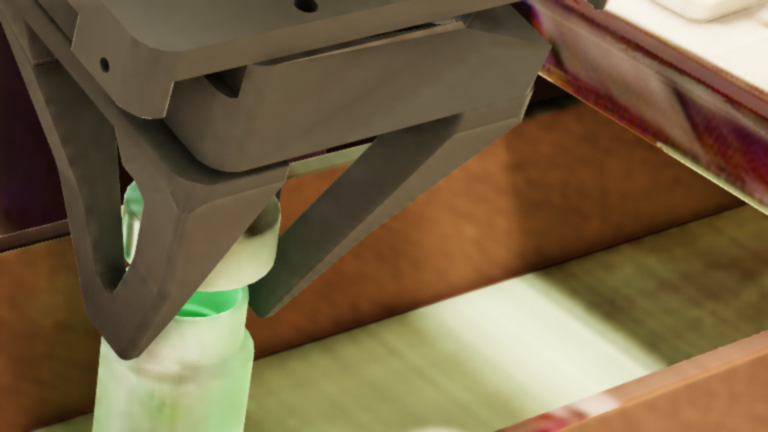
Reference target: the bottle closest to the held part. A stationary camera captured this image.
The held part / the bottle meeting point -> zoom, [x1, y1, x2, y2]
[30, 120, 320, 410]
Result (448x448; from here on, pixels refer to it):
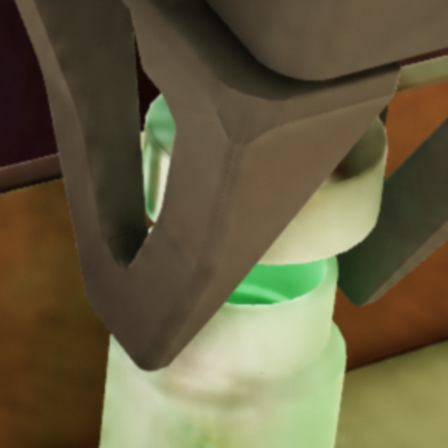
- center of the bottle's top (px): [239, 254]
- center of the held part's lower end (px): [259, 202]
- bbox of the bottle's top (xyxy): [139, 202, 338, 309]
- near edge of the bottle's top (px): [232, 308]
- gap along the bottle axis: 9.3 mm
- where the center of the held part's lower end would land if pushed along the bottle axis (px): [251, 266]
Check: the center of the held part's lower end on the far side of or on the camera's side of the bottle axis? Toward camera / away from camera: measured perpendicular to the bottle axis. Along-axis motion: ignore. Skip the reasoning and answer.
camera's side
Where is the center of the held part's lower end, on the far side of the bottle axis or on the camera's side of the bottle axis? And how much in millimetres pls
camera's side, 2.4 mm
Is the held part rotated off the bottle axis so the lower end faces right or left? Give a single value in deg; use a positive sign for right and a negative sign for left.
1
